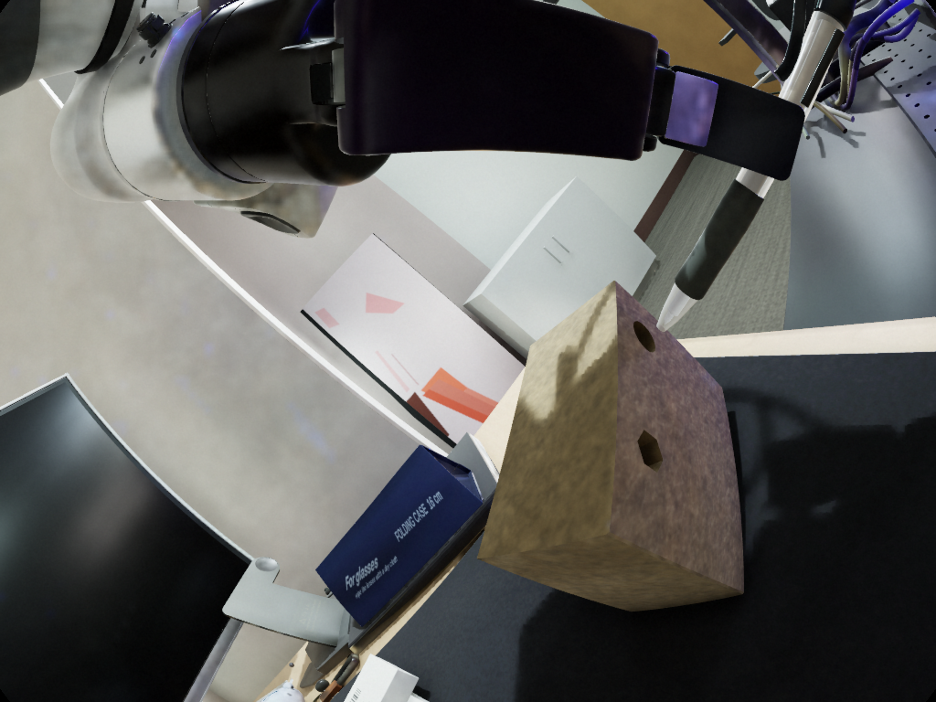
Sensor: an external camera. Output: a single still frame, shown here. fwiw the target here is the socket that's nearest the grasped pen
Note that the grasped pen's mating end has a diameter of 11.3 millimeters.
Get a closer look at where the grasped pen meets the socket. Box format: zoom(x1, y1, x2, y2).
zoom(600, 230, 760, 390)
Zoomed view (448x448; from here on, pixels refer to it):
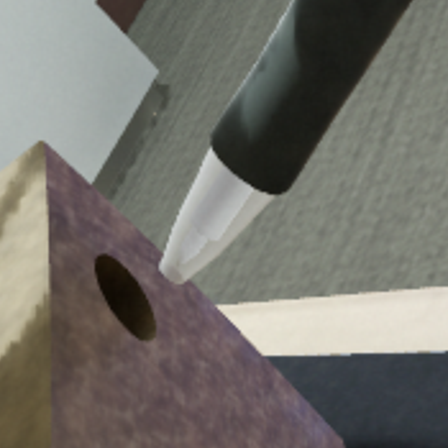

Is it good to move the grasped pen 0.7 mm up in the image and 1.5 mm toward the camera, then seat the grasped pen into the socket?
Not yet. That move goes the wrong way. Swing the grasped pen's rear end 19° down in the image and 7° away from the camera, pivoting on its leading end. Shift the grasped pen 0.7 mm up in the image and 1.5 mm away from the camera. Then push it straight in.
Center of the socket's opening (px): (126, 297)
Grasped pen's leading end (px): (171, 274)
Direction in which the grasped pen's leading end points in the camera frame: [-0.27, 0.69, 0.67]
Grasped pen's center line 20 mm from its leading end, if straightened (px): (302, 184)
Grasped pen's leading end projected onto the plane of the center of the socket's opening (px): (125, 304)
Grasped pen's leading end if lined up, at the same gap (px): (171, 266)
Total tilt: 20°
